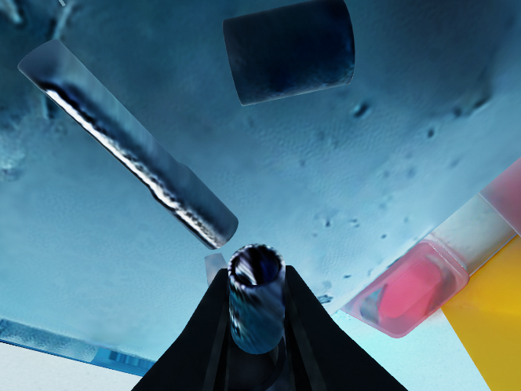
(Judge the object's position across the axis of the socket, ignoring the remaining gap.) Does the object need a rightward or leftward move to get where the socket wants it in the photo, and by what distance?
Leftward, 5.1 mm
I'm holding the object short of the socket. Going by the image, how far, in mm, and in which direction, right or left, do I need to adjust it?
5.1 mm, left
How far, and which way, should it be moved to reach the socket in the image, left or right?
5.1 mm left
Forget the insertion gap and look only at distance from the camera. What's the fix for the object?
Move it toward the camera.
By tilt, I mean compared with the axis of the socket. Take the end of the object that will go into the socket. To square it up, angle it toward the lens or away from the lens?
Toward the lens
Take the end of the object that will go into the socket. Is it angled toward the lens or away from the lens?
Away from the lens
